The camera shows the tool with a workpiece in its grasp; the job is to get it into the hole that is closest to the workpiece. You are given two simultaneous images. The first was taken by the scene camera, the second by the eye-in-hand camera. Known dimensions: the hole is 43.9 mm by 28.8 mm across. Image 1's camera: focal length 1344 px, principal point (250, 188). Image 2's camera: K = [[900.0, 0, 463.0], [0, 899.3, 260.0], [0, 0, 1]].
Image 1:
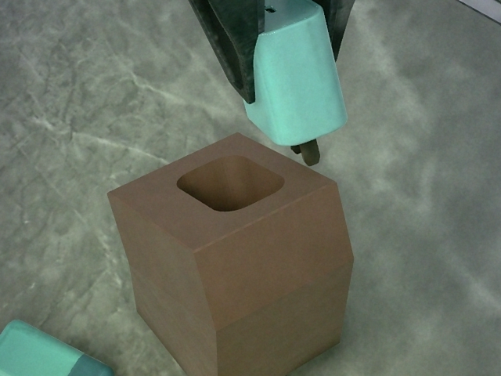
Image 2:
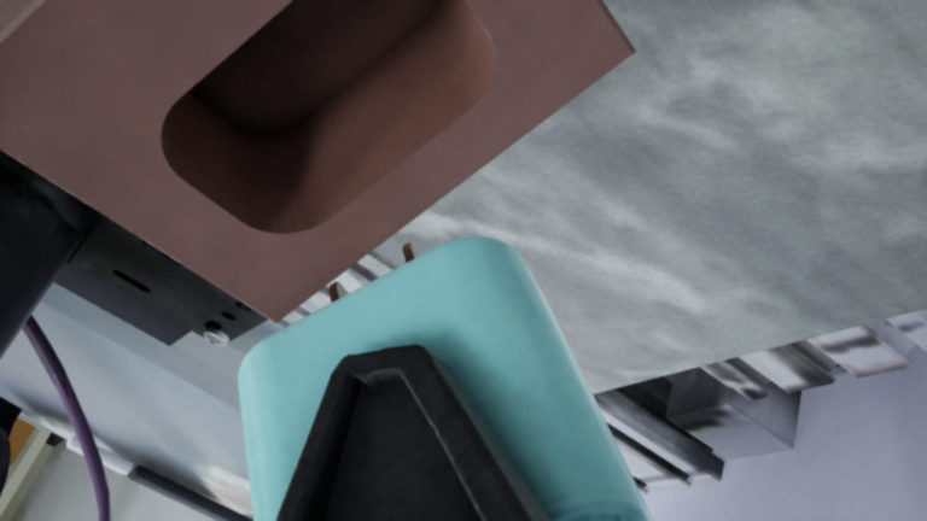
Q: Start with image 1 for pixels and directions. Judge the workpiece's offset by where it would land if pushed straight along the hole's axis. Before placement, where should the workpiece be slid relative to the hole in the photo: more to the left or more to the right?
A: It should be slid more to the left.

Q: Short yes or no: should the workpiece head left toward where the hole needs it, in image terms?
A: Yes

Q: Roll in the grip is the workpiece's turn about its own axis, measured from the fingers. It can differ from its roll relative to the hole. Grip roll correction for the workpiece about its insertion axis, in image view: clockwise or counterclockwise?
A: counterclockwise

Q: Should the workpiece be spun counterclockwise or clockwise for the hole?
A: Counterclockwise
